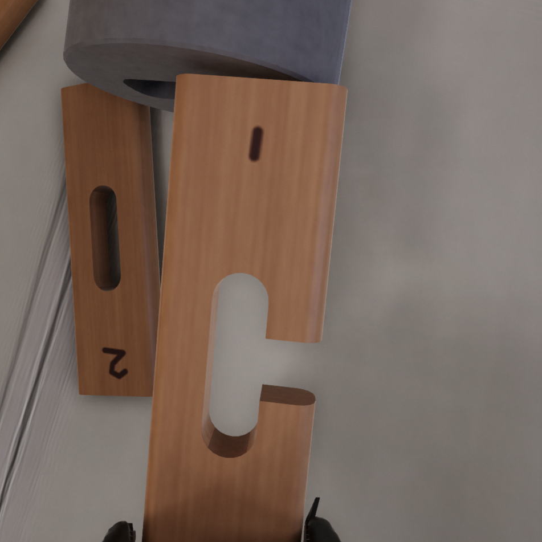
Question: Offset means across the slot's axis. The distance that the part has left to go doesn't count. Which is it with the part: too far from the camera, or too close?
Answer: Too close to the camera, 21.0 mm.
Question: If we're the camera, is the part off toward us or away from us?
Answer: toward us
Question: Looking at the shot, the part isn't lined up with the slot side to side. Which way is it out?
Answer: Right
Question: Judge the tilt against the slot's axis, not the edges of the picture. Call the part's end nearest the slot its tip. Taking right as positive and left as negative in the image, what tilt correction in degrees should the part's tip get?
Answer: 4°
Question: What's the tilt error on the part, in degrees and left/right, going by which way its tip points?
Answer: 4° left
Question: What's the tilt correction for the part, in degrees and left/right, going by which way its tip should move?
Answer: 4° right
